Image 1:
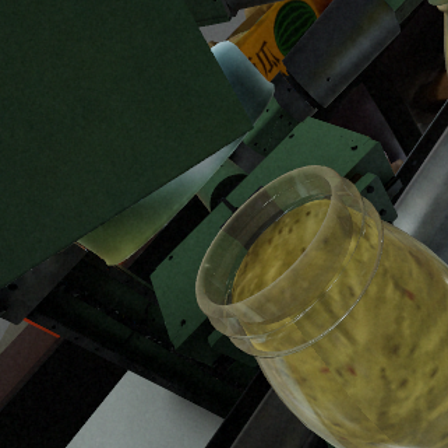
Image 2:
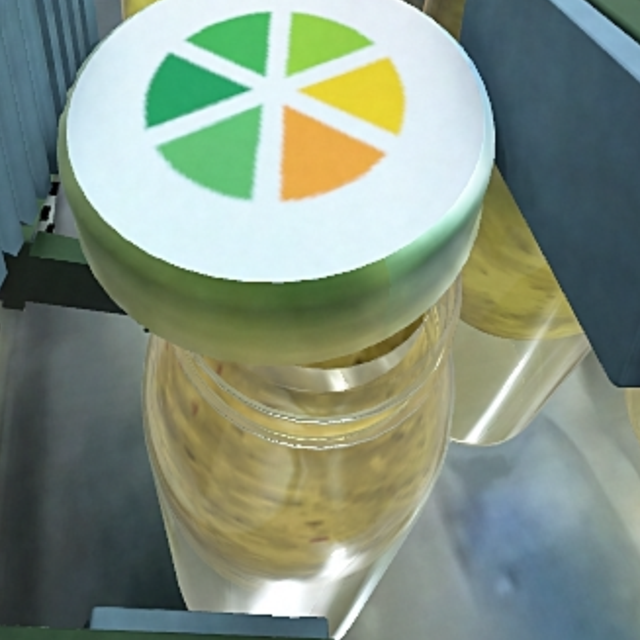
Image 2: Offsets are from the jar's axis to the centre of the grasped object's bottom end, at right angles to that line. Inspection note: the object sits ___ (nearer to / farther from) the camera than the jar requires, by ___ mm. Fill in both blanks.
Nearer to, 2 mm
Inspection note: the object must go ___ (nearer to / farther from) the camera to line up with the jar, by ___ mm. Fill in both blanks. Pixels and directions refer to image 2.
Farther from, 2 mm
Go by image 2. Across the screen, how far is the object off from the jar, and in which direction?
7 mm to the left
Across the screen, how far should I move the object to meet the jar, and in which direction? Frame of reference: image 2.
7 mm to the right
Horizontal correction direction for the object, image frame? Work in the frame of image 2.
right
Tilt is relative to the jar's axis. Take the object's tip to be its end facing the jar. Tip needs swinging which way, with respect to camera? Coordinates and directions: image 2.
Toward the camera.
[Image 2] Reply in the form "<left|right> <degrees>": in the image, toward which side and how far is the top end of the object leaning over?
left 4
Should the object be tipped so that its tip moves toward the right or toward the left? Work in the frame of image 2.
Its tip should move toward the left.
